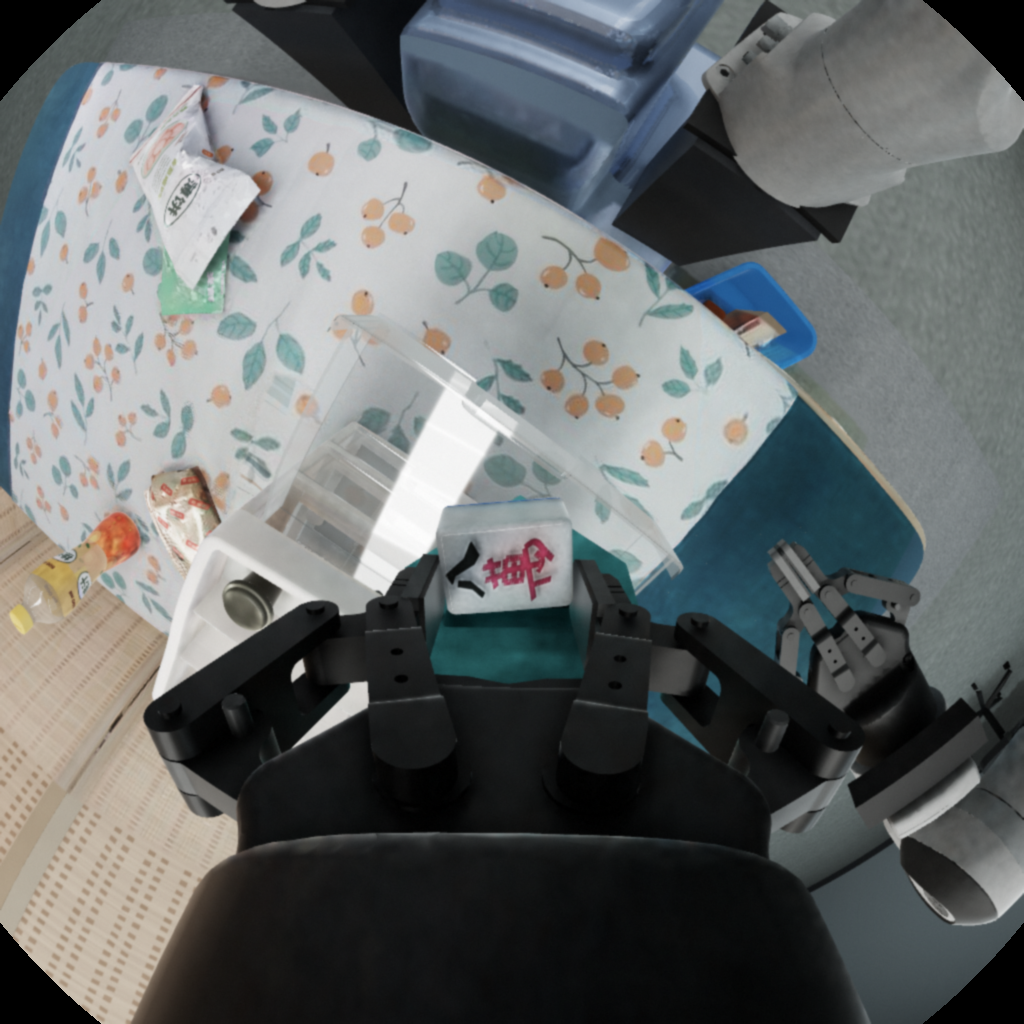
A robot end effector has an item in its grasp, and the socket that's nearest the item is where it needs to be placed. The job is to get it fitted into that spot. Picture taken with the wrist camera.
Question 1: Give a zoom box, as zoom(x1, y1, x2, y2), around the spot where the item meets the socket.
zoom(430, 450, 660, 680)
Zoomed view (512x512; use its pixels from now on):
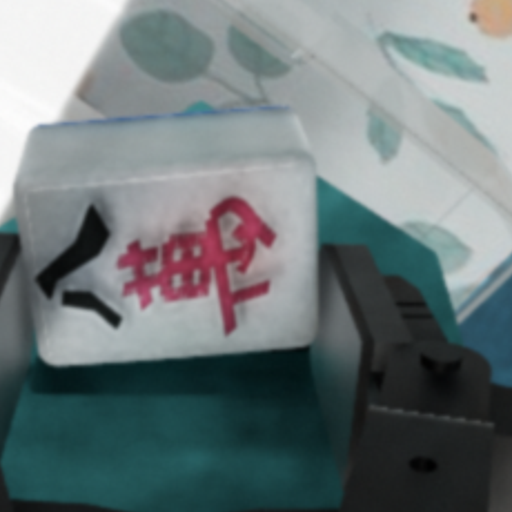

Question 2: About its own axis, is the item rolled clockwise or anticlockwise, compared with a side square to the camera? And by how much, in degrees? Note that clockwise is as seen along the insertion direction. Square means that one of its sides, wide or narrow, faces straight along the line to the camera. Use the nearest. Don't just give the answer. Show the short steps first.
Across its leading end, its midline runs from [47, 334] to [307, 314]
Square to the camera, that would run from [47, 335] to [307, 313]
So it's rolled about 1° clockwise
Answer: 1° clockwise

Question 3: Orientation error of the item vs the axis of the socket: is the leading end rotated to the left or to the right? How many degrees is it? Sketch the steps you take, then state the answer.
Leading end at [177, 325]
30 mm back along its center line: [163, 156]
If it were straight, that would be at [166, 162]
The difference has a component of 2.7 px to the left
At about 6.71 px/mm, that's 2.7 / 6.71 = 0.4 mm
Its tail end leans asin(0.4 / 30) = 1° that way, so its leading end points to the right
Answer: 1° right

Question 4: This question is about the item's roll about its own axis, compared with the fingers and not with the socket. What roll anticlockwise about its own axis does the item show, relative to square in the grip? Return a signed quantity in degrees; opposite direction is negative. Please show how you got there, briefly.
Across its leading end, its midline runs from [47, 334] to [307, 314]
Square in the fingers, that would run from [47, 331] to [308, 317]
So it's rolled about 2° anticlockwise
Answer: 2

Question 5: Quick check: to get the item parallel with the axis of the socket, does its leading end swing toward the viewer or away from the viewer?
Away

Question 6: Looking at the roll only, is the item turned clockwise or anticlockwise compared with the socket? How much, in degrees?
5° anticlockwise

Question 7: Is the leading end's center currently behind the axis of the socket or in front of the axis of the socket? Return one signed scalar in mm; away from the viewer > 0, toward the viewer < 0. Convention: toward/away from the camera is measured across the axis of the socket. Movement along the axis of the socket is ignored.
-4.8

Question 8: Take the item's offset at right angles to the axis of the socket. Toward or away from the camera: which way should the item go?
Away from the camera
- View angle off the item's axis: 57°
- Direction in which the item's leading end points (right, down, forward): [0.07, 0.92, 0.37]
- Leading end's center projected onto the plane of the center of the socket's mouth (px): [180, 362]
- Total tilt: 4°
